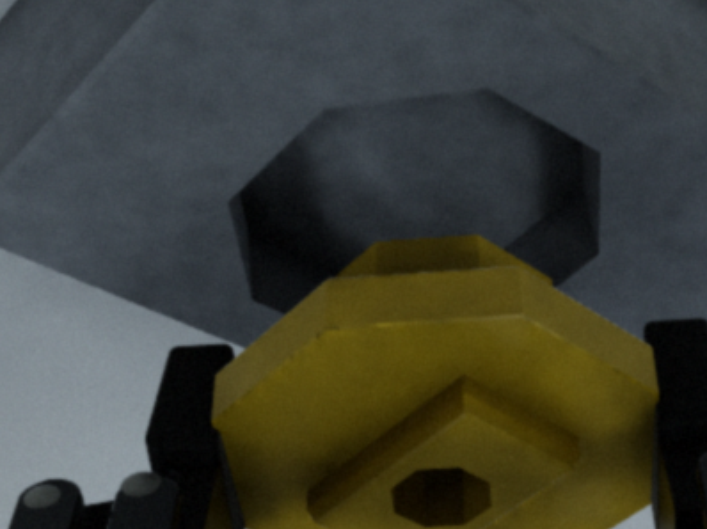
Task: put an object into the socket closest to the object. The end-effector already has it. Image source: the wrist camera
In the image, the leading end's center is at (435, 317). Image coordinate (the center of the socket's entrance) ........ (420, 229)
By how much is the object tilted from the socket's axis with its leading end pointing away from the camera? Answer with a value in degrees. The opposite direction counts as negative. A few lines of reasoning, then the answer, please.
If it were straight, the object would be seen about 52° from end-on
It's seen about 48° from end-on
Its back end leans 52 - 48 = 4° toward the camera, so its leading end points away from the camera
Answer: 4

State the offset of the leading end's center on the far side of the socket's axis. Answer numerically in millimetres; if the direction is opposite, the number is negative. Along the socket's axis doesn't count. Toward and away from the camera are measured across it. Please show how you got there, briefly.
Leading end at (435, 317), socket at (420, 229)
Gap along the axis ≈ 16.7 mm
Pushed straight in, it lands at (420, 215)
Its miss has a component of 13.2 px toward the camera
Scale that way ≈ 5.27 px/mm
Offset = 13.2 / 5.27 = 2.5 mm
Answer: -2.5

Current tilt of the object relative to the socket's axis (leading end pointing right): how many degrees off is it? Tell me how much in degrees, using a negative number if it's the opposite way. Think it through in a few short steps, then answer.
Leading end at (435, 317)
20 mm back along its center line: (439, 450)
If it were straight, that would be at (456, 455)
The difference has a component of 15.5 px left
At about 8.9 px/mm, that's 15.5 / 8.9 = 1.7 mm
Its back end leans asin(1.7 / 20) = 5° that way, so its leading end points right
Answer: 5
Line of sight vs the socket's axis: 48 degrees
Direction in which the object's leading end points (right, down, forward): [-0.02, -0.75, 0.66]
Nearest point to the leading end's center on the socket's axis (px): (435, 330)
